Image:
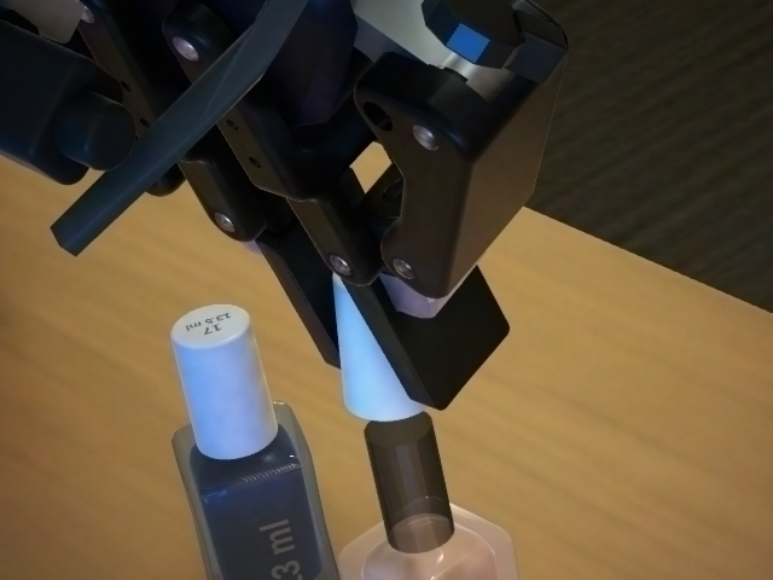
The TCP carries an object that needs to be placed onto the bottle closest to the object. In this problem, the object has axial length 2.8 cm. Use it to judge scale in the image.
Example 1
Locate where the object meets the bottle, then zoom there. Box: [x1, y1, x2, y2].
[300, 320, 450, 470]
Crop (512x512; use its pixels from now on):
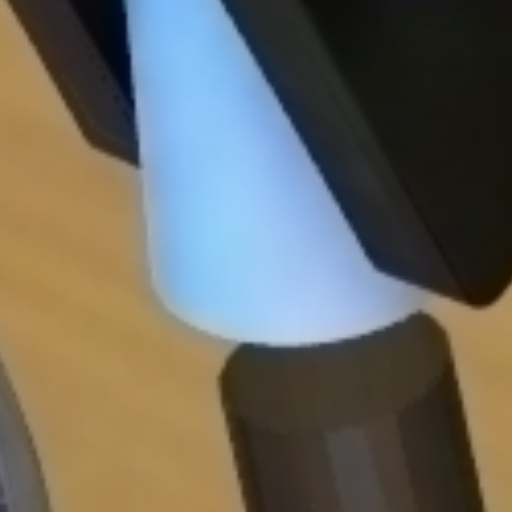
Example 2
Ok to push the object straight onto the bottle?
No. Tilt the object's back end 6° left, pivoting on its leading end. Then guide it straight on.
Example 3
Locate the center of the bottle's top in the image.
(333, 364)
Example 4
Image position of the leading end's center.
(306, 263)
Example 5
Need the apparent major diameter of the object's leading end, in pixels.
310
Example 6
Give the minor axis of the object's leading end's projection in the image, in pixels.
162
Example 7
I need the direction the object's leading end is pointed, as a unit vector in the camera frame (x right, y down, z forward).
[0.09, 0.87, 0.49]
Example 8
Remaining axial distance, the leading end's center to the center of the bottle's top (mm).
7.1 mm
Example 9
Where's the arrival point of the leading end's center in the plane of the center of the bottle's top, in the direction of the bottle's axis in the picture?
(329, 369)
